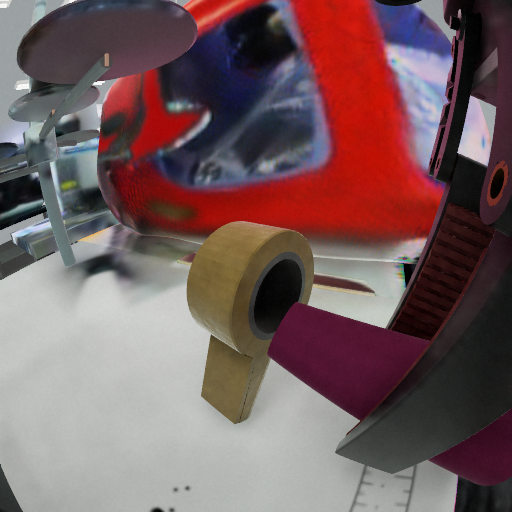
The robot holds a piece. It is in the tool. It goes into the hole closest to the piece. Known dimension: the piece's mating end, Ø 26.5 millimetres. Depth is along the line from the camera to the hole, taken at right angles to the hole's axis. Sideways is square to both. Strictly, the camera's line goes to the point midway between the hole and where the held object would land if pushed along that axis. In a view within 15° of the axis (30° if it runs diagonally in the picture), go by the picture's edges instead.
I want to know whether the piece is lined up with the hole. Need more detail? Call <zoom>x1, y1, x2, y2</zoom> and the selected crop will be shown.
<zoom>150, 180, 420, 450</zoom>
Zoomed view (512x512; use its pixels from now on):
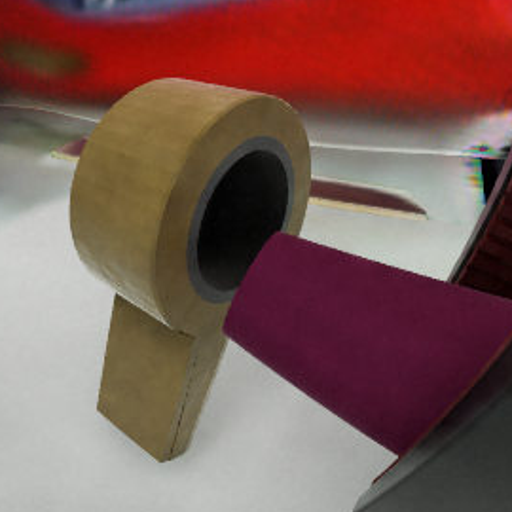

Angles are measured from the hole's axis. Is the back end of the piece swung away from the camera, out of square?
Yes

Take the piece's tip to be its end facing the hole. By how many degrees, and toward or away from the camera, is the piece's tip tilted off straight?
18 degrees, toward the camera.

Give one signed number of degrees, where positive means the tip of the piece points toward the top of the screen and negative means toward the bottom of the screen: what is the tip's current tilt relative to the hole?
4

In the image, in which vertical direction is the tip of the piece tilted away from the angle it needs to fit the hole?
Up

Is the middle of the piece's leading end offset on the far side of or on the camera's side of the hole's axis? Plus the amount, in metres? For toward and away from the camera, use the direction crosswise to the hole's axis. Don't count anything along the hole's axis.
0.0055 m to the camera's side

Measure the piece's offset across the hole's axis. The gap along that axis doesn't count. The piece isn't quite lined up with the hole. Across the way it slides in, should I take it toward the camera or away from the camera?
away

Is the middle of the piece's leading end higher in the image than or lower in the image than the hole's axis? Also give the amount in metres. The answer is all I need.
0.0104 m lower

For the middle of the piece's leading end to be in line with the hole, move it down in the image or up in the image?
Up
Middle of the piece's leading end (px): (252, 283)
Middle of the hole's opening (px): (247, 222)
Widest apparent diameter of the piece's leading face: 119 px
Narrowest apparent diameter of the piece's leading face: 19 px
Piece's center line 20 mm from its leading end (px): (350, 331)
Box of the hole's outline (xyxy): [197, 149, 287, 291]
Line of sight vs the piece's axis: 81°
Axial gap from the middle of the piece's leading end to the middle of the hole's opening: 0.0095 m
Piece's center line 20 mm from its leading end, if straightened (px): (349, 325)
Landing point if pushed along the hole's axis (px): (213, 264)
